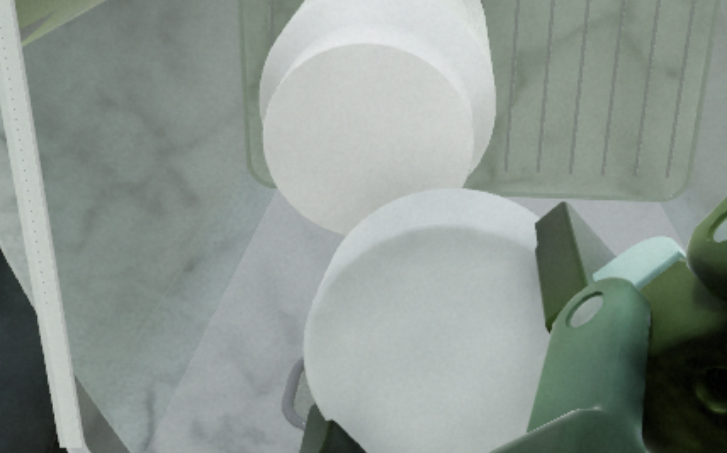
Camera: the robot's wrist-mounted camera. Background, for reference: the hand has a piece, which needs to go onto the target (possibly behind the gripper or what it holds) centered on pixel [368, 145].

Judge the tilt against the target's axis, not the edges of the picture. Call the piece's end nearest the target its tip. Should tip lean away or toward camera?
toward
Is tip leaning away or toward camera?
away
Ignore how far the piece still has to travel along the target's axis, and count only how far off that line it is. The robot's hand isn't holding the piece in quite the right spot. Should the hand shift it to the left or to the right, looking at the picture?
It should shift it to the left.
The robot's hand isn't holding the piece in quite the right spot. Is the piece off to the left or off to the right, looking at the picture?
It's off to the right.
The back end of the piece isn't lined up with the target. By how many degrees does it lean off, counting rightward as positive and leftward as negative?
-3°
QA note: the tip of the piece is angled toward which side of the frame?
Right
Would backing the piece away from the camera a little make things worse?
Yes
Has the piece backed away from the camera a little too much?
Yes
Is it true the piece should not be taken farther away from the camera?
Yes
